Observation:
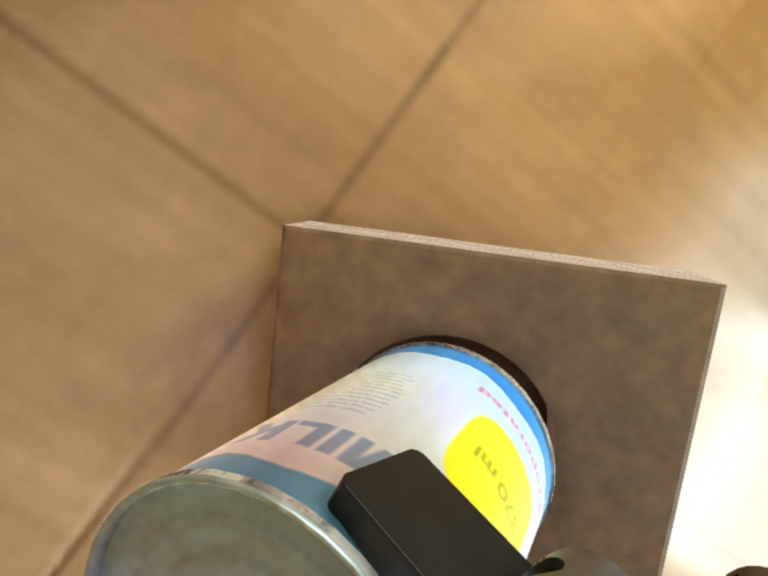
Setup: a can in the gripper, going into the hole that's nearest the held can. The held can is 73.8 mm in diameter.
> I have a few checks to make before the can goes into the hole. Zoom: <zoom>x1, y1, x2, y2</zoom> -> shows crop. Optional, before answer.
<zoom>310, 206, 680, 576</zoom>
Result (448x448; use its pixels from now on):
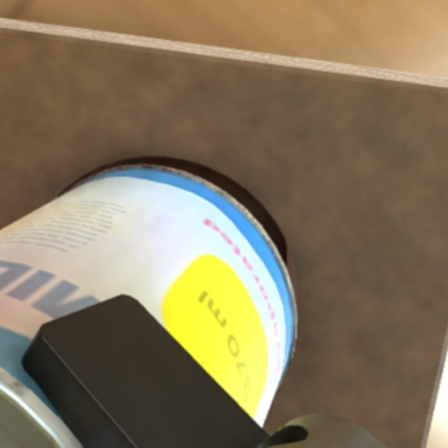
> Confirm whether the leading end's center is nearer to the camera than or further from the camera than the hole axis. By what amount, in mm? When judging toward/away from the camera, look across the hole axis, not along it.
Nearer, 1.3 mm
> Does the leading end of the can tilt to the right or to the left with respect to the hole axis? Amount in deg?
Right, 15 deg
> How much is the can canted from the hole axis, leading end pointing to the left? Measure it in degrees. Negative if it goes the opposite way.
-15
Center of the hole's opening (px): (156, 289)
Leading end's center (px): (154, 300)
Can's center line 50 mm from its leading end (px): (70, 395)
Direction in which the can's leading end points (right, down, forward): [0.42, -0.14, 0.90]
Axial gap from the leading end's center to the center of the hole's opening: 10.1 mm
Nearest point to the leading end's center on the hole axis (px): (153, 304)
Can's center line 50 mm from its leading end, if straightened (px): (134, 408)
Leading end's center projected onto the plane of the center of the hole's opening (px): (157, 284)
